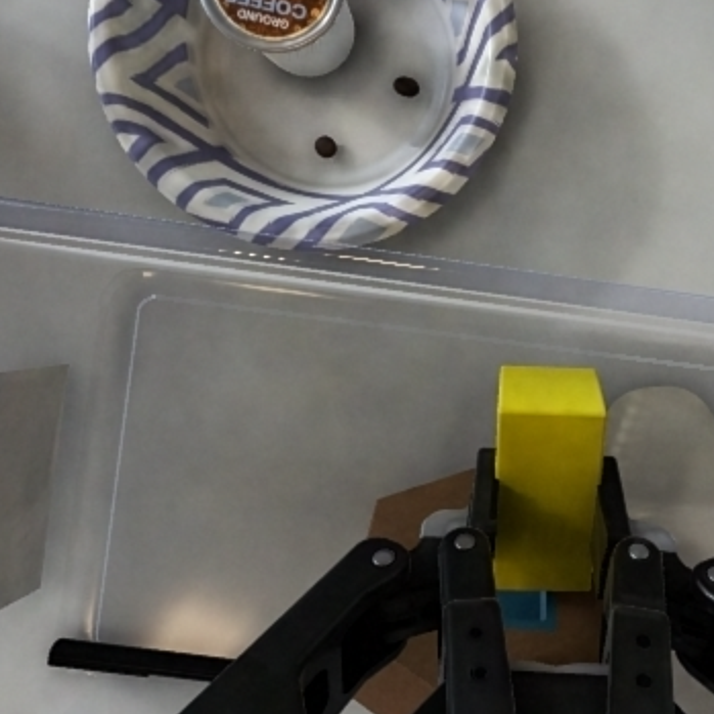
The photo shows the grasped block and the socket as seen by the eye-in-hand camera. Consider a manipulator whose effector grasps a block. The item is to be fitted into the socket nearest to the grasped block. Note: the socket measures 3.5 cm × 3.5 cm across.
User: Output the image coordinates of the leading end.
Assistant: (539, 558)
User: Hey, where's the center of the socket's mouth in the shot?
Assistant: (492, 566)
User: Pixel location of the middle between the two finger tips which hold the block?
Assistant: (544, 476)
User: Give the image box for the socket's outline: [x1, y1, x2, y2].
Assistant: [430, 518, 546, 621]
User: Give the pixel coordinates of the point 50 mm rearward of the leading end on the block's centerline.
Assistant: (548, 418)
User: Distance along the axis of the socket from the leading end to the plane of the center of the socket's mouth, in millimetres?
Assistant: 8 mm
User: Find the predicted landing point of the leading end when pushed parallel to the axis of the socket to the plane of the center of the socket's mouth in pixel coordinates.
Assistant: (536, 573)
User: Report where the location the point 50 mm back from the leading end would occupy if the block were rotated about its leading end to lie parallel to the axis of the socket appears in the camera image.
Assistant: (563, 443)
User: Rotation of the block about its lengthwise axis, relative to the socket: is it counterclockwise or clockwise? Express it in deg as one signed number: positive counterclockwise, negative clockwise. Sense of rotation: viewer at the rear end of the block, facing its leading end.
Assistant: 0.3
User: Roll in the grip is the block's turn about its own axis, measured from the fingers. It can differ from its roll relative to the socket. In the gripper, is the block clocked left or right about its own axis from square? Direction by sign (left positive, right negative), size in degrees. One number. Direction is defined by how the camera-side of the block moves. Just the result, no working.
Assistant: -0.5
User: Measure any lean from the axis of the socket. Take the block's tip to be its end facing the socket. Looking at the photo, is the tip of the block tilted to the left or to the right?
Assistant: To the right.
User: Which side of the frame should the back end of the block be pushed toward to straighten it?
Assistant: Right
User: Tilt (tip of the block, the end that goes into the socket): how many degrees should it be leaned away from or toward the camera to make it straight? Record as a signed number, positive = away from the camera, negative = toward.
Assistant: 12.5°
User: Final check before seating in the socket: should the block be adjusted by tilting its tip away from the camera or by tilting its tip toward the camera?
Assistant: It should be adjusted by tilting its tip 12.5° away from the camera.
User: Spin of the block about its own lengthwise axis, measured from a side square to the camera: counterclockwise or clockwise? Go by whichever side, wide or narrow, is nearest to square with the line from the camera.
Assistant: Counterclockwise
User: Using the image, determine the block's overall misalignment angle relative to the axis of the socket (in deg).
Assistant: 13.9 deg
